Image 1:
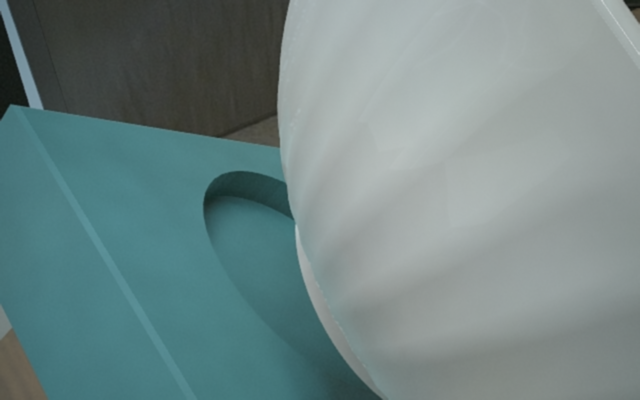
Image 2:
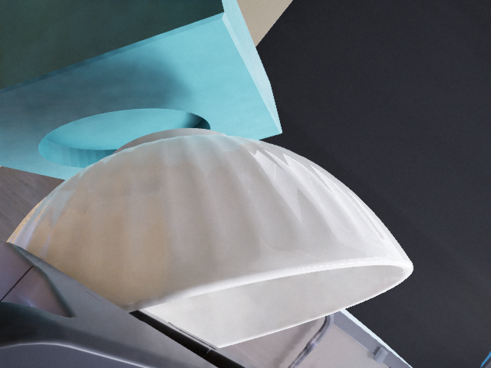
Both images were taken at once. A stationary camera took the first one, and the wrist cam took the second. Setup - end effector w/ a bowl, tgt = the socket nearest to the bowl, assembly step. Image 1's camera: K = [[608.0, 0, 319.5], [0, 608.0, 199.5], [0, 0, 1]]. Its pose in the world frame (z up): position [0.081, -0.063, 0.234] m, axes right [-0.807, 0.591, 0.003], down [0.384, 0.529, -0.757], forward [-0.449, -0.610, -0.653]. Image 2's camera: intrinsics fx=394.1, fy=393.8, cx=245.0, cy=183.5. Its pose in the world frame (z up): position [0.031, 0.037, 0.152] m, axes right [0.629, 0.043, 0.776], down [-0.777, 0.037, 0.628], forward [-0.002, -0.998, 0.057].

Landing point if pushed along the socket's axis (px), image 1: (318, 356)

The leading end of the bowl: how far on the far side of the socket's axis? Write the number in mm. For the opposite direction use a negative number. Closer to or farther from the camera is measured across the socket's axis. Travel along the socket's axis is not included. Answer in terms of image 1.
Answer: -33

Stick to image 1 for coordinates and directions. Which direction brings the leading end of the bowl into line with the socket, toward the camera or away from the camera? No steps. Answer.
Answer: Away
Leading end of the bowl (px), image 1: (391, 286)

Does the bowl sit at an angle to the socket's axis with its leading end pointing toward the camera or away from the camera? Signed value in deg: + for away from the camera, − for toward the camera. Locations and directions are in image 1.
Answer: 8.8

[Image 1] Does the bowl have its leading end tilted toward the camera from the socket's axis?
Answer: No
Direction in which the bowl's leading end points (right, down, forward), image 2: [-0.24, -0.87, 0.42]
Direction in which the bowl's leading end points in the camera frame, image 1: [-0.70, 0.49, 0.51]
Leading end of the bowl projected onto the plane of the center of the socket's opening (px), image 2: (163, 112)
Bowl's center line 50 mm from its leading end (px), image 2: (198, 290)
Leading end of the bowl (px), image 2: (174, 169)
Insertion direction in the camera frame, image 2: [-0.22, -0.96, 0.18]
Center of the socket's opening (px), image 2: (130, 143)
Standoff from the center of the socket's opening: 25 mm

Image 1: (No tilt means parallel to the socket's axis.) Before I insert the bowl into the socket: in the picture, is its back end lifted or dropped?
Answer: Dropped

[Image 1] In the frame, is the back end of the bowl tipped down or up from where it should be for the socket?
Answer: down
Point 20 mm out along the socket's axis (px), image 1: (369, 222)
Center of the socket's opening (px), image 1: (322, 270)
